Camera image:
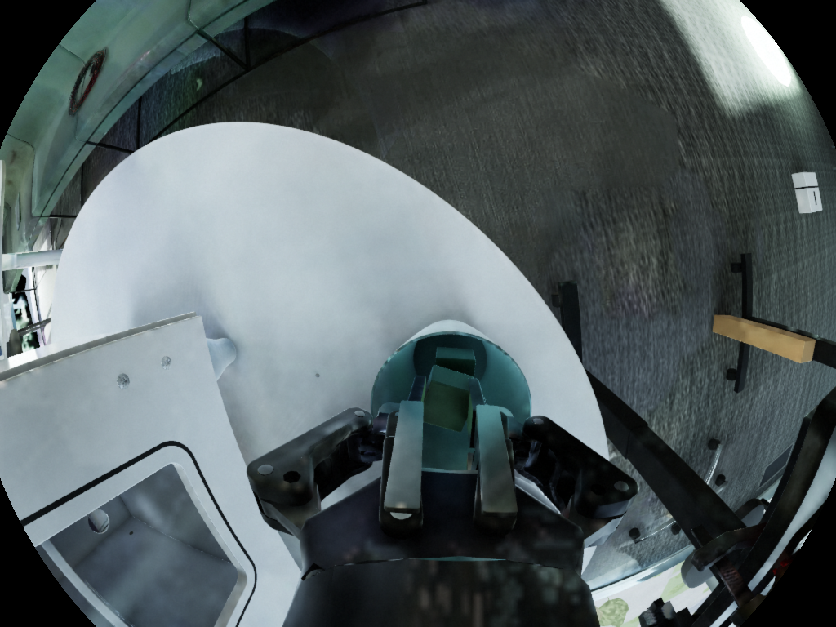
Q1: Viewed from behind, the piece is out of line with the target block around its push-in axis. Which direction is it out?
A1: Clockwise
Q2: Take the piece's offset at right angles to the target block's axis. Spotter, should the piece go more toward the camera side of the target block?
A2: Yes
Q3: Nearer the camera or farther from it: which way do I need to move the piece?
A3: Nearer the camera.
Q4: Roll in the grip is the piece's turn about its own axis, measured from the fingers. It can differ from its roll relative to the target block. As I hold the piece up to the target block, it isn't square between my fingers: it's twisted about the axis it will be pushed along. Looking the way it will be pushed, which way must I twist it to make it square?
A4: Counterclockwise
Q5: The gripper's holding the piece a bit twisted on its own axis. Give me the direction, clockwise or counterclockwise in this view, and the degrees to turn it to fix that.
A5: Counterclockwise, 14°
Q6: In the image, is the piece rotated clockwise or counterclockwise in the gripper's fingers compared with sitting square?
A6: clockwise
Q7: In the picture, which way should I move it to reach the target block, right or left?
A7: right
